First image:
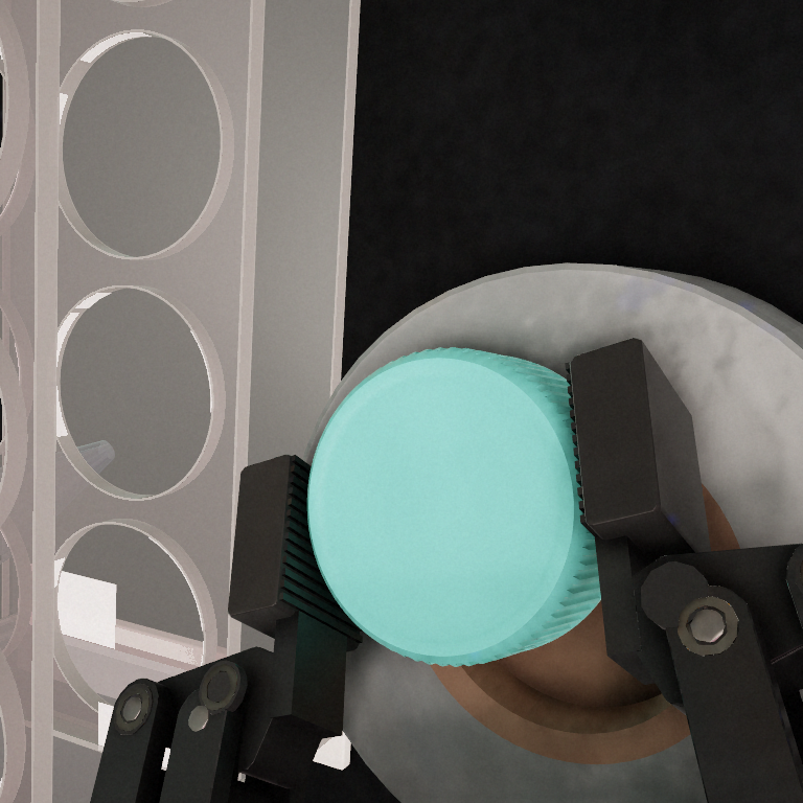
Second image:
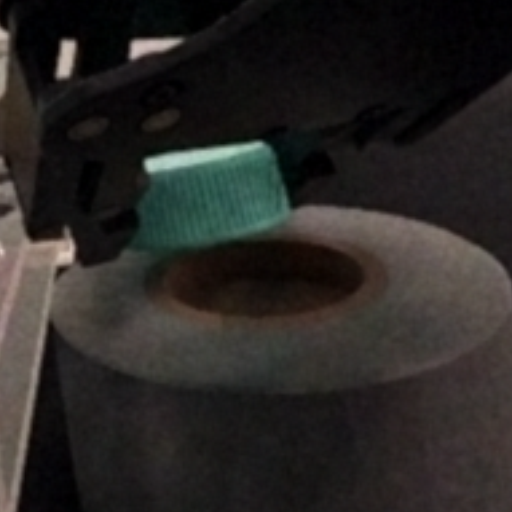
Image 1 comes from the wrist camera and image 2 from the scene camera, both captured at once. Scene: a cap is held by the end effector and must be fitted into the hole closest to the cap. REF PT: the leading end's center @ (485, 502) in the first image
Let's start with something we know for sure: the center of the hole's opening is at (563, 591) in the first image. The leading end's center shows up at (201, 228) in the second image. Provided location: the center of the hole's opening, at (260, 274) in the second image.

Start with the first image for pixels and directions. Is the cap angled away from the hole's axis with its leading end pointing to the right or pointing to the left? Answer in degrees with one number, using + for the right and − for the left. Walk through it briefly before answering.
Leading end at (485, 502)
10 mm back along its center line: (447, 504)
If it were straight, that would be at (452, 520)
The difference has a component of 5.3 px to the left
At about 8.69 px/mm, that's 5.3 / 8.69 = 0.6 mm
Its rear end leans asin(0.6 / 10) = 3° that way, so its leading end points to the right
Answer: +3
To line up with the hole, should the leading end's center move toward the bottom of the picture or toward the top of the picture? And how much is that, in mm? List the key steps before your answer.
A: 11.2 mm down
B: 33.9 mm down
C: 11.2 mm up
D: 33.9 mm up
Leading end at (485, 502), hole at (563, 591)
Gap along the axis ≈ 5.9 mm
Pushed straight in, it lands at (502, 493)
Its miss has a component of 91.1 px toward the top of the picture
Scale that way ≈ 8.13 px/mm
Offset = 91.1 / 8.13 = 11.2 mm
Answer: A
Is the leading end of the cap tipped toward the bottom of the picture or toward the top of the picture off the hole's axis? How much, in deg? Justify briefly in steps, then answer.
Leading end at (485, 502)
10 mm back along its center line: (447, 504)
If it were straight, that would be at (452, 520)
The difference has a component of 15.5 px toward the top of the picture
At about 9.19 px/mm, that's 15.5 / 9.19 = 1.7 mm
Its rear end leans asin(1.7 / 10) = 10° that way, so its leading end points toward the bottom of the picture
Answer: 10 degrees down
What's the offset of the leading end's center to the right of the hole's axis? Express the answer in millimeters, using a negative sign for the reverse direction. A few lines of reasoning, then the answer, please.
Leading end at (485, 502), hole at (563, 591)
Gap along the axis ≈ 5.9 mm
Pushed straight in, it lands at (502, 493)
Its miss has a component of 62.3 px to the left
Scale that way ≈ 8.03 px/mm
Offset = 62.3 / 8.03 = 7.8 mm
Answer: -7.8
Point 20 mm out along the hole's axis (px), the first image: (507, 646)
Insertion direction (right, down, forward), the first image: [0.43, -0.10, 0.90]
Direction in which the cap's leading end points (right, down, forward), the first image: [0.48, 0.07, 0.87]
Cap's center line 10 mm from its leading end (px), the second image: (189, 177)
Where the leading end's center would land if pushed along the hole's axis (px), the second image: (205, 257)
